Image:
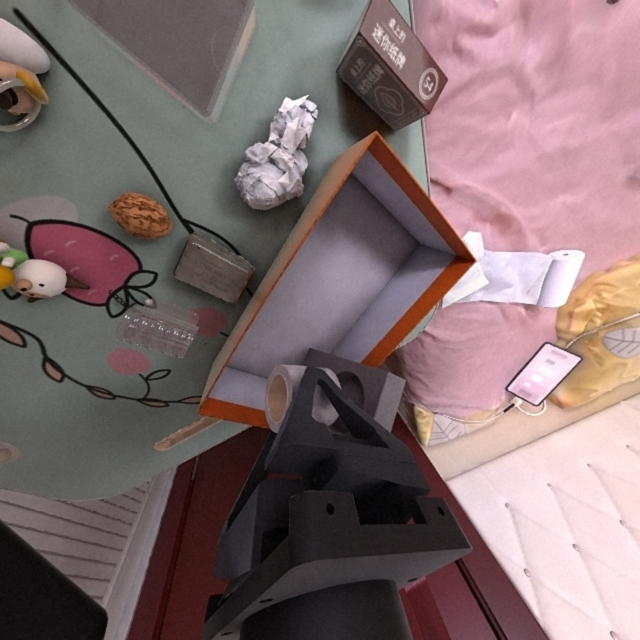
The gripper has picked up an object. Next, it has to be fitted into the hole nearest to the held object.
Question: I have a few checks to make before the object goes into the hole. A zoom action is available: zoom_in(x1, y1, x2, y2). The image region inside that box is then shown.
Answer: zoom_in(270, 300, 430, 460)
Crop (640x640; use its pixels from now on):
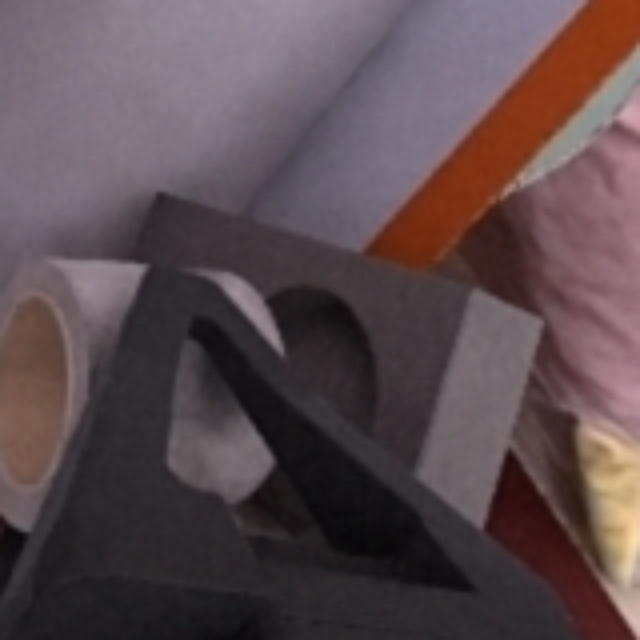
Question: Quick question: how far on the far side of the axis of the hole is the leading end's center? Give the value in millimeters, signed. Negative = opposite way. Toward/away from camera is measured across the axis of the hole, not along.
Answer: +3.3
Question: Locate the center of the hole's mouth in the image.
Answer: x=284, y=402
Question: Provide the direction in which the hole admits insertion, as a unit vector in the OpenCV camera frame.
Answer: [0.78, 0.42, 0.47]
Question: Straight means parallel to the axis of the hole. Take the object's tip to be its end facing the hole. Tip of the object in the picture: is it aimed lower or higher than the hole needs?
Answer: higher
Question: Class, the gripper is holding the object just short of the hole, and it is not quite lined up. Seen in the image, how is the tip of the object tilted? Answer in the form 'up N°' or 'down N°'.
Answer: up 14°
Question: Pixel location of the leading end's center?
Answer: x=216, y=382
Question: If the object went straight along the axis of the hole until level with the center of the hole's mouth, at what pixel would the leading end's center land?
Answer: x=274, y=400
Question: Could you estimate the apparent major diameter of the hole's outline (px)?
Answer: 255 px
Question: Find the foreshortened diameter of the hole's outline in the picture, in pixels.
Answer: 164 px
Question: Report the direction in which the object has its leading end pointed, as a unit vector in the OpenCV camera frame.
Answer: [0.80, 0.19, 0.56]
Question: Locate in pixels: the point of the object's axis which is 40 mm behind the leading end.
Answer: x=41, y=387
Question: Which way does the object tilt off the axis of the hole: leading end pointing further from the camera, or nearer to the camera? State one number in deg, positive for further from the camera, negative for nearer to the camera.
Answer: +2
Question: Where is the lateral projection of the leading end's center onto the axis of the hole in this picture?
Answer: x=225, y=384
